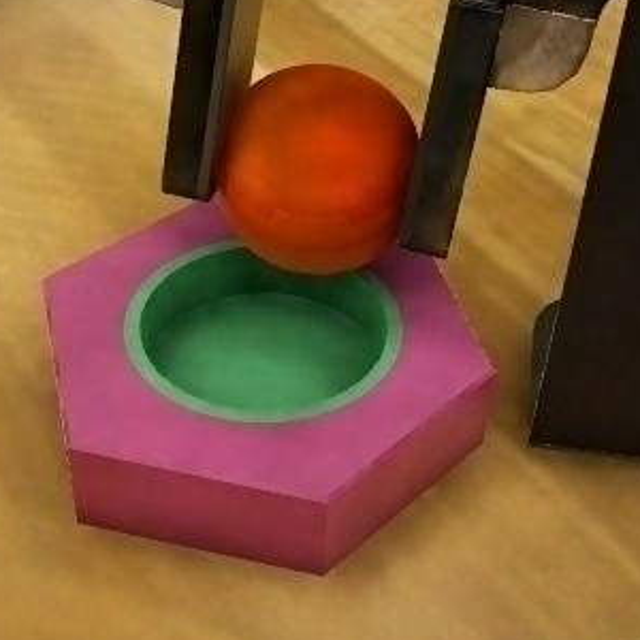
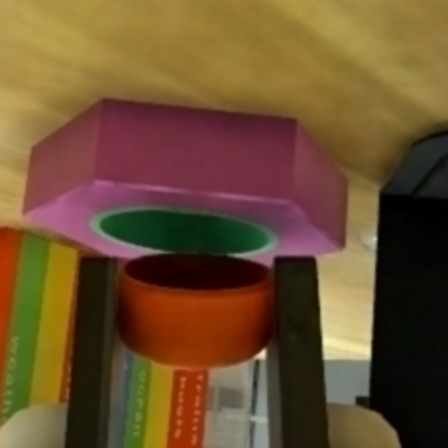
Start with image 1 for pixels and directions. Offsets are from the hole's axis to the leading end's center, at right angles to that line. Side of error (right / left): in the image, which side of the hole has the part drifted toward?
Right
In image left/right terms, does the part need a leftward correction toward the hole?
Yes
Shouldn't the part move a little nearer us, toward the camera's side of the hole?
Yes
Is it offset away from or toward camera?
Away
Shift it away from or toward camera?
Toward
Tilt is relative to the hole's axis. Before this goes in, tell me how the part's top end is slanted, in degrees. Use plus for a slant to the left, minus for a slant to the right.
+2.4°
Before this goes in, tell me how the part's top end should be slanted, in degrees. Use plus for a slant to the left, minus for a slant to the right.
-2.4°
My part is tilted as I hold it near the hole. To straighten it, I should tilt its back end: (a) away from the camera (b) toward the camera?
a
